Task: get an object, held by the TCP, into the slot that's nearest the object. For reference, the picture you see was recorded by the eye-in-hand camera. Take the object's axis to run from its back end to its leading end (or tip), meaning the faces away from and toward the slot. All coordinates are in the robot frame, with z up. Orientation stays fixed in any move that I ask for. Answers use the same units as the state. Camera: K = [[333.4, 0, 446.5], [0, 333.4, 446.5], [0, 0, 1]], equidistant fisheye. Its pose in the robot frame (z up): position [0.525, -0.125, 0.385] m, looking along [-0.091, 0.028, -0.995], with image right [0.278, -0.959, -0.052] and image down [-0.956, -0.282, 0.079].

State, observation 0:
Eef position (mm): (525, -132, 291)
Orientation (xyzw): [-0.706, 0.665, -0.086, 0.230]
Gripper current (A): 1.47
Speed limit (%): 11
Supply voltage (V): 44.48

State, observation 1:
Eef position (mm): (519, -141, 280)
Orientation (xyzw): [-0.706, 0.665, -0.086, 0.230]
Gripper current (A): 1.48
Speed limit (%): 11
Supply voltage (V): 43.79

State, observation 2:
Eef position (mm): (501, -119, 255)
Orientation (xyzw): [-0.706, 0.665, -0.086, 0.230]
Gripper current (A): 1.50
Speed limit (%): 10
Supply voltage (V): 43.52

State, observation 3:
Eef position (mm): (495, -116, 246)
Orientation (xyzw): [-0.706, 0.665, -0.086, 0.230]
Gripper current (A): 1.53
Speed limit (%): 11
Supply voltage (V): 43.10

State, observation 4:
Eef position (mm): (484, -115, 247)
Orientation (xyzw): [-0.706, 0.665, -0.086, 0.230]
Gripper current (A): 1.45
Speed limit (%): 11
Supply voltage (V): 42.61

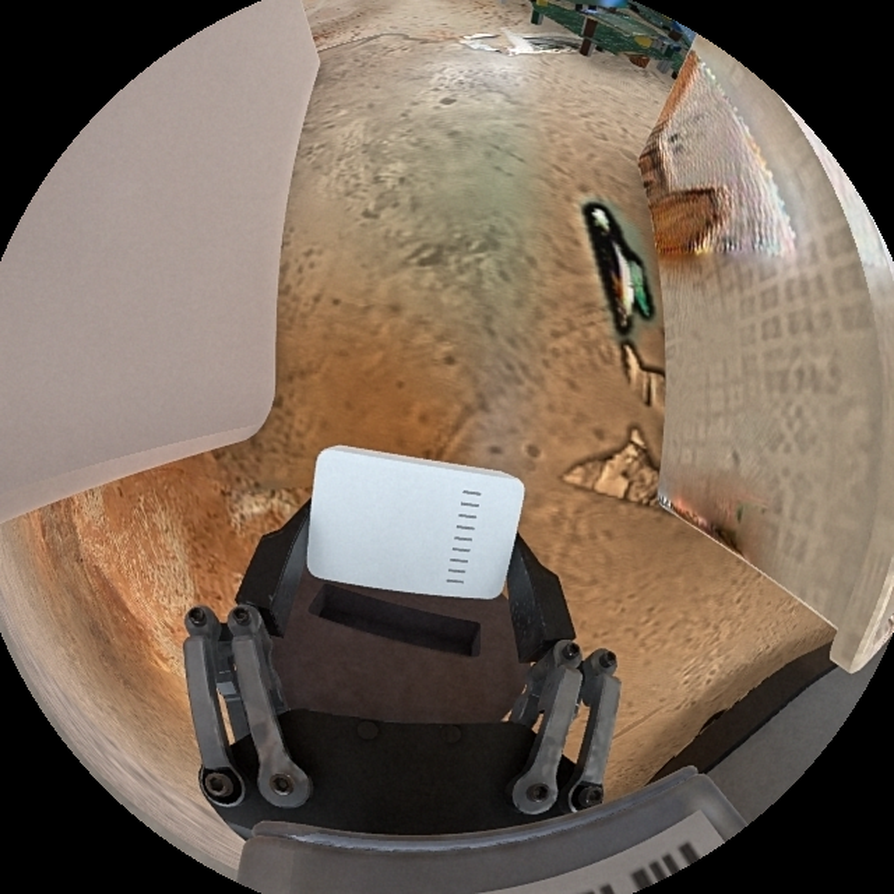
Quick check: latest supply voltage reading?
42.61 V
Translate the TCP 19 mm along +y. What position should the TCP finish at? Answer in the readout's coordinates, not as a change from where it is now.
(484, -96, 247)
